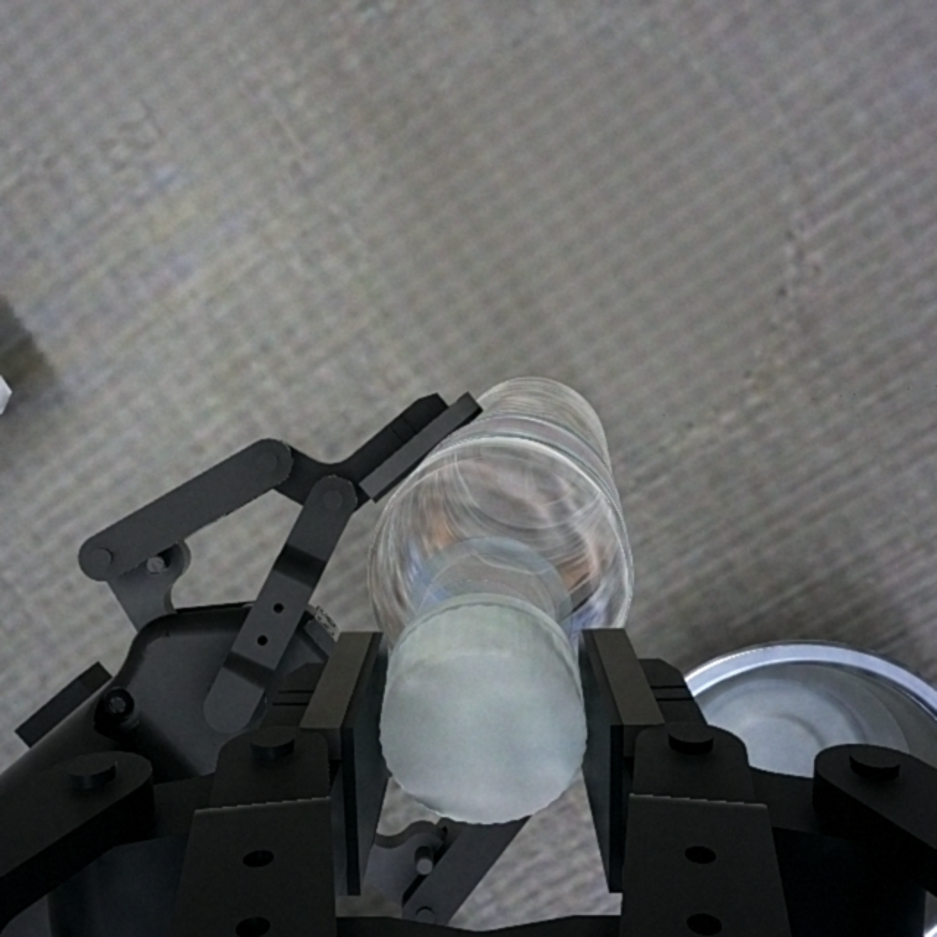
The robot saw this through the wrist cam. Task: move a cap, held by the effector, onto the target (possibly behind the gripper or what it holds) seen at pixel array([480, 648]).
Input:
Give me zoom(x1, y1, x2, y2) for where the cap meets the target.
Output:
zoom(320, 520, 650, 850)
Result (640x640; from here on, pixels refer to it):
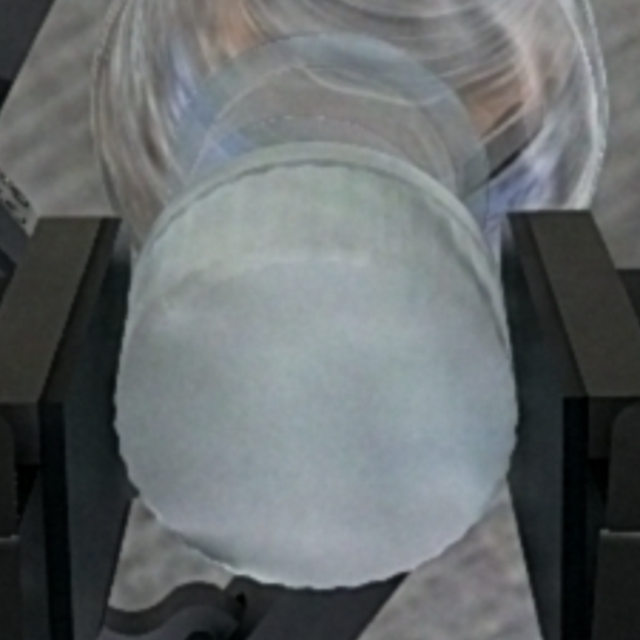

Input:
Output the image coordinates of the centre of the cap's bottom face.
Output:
[315, 312]

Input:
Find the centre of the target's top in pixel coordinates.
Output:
[310, 249]

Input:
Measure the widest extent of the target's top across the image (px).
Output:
284 px

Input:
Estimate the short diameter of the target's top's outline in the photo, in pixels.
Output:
263 px

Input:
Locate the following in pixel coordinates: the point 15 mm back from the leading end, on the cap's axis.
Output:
[313, 418]

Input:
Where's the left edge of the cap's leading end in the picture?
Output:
[128, 277]

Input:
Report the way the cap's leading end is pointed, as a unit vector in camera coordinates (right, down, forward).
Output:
[0.03, -0.32, 0.95]

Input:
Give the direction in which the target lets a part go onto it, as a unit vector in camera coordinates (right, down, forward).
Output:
[0.10, -0.18, 0.98]

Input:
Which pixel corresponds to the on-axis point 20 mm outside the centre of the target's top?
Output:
[288, 340]

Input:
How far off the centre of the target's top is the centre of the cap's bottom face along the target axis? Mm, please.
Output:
14 mm

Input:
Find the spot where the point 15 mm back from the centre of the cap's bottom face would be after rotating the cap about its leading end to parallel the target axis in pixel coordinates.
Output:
[299, 391]

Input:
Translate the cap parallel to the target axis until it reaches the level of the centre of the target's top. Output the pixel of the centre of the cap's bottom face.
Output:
[329, 250]

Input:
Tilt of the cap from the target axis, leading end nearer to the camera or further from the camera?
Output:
nearer

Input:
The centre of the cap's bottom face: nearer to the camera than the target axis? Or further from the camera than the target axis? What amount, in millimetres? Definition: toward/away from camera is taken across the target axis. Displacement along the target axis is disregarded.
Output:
0 mm

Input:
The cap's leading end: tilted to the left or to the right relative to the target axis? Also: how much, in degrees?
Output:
left, 6°

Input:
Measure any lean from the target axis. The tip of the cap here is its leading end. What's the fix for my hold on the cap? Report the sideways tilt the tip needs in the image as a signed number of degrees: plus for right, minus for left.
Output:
6°
